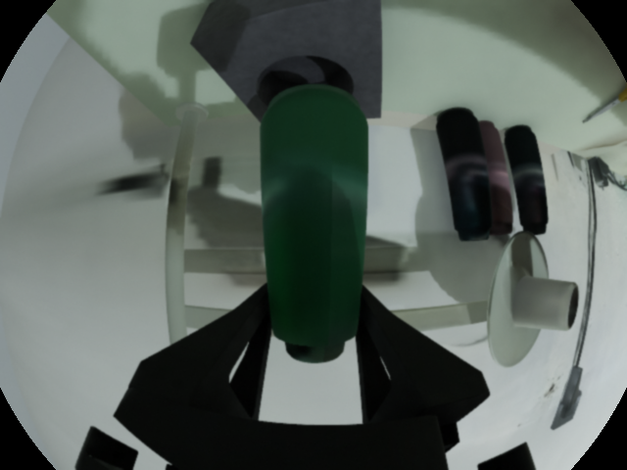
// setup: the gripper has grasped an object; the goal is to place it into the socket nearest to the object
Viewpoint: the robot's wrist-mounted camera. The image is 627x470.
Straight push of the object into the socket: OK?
No. Move the object 5.0 mm left and 3.4 mm away from the camera. Then guide it straight in.

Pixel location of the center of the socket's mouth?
(304, 90)

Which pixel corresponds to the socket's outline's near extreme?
(303, 55)

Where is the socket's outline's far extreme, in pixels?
(305, 116)

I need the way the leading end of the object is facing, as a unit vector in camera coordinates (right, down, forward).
[0.00, -1.00, 0.09]

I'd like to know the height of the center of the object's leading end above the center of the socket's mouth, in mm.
19.5 mm

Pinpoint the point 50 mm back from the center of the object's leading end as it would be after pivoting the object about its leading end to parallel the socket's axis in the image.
(315, 204)

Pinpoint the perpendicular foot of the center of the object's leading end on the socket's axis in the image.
(304, 116)

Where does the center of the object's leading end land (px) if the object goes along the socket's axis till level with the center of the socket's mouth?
(313, 86)
